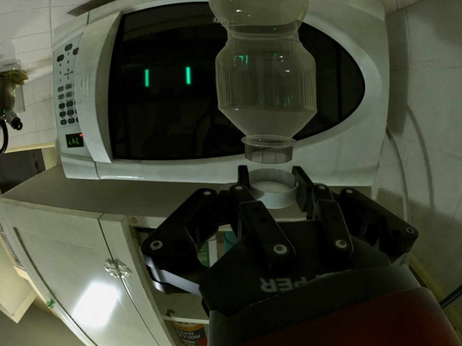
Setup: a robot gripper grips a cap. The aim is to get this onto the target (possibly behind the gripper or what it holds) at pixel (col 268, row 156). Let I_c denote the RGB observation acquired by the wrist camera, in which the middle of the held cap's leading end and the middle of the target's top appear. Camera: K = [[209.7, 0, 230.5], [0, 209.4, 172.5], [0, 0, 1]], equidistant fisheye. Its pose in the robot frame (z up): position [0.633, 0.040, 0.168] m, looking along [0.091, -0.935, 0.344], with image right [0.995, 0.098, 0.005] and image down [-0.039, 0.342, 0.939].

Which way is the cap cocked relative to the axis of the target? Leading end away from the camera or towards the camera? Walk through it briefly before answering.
Leading end at (272,178)
10 mm back along its center line: (270,190)
If it were straight, that would be at (271,190)
The difference has a component of 0.6 px away from the camera
At about 0.54 px/mm, that's 0.6 / 0.54 = 1.1 mm
Its rear end leans asin(1.1 / 10) = 6° that way, so its leading end points towards the camera
Answer: towards
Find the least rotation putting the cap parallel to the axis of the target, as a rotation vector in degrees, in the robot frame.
[-6, 0, 0]
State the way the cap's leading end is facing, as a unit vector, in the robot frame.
[0.01, 0.11, -0.99]
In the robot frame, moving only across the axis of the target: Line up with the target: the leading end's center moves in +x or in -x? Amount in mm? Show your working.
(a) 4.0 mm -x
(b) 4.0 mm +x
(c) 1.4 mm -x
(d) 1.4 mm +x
Move right ≈ -3.9 mm, along [0.96, 0.29, 0.00]
Move away from the camera ≈ -0.8 mm, along [0.29, -0.96, 0.00]
x: -3.9 × 0.96 + -0.8 × 0.29 = -4.0 mm
Answer: a
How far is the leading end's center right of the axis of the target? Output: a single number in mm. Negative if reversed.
3.9
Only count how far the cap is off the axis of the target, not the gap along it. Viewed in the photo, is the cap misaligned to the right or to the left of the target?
Right
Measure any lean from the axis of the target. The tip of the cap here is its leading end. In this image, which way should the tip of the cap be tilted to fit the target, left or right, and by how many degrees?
Left, 2 degrees
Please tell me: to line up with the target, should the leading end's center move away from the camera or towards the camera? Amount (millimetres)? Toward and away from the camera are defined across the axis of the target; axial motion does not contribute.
Unclear from this view: somewhere between 9.0 mm towards and 3.0 mm away. A closer look or another angle would help.
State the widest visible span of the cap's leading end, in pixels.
53 px
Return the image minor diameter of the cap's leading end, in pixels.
25 px
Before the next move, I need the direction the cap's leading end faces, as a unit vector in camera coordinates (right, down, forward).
[0.01, -0.89, -0.45]
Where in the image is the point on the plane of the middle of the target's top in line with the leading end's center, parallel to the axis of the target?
(273,156)
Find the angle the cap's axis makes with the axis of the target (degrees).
6°
